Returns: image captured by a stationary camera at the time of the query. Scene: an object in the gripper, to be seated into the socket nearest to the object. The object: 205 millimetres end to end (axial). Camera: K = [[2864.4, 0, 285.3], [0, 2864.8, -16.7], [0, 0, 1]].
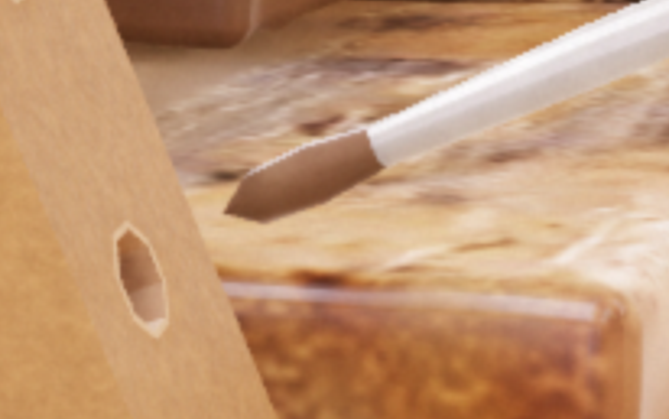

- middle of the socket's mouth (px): (141, 279)
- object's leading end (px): (221, 213)
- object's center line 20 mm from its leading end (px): (395, 139)
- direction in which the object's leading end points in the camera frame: [-0.87, 0.39, 0.29]

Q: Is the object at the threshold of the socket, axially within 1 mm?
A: no
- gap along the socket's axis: 9.6 mm
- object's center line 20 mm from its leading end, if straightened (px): (400, 154)
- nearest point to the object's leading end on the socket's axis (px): (225, 251)
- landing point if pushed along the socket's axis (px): (138, 241)

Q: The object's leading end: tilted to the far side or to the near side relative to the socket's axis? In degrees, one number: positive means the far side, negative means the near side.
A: 0

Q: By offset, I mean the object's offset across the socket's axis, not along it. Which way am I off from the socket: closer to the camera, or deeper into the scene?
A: Deeper into the scene.

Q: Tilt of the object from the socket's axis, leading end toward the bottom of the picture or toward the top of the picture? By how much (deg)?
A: 4 degrees down

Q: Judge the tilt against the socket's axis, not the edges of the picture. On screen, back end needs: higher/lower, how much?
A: Lower, 4°
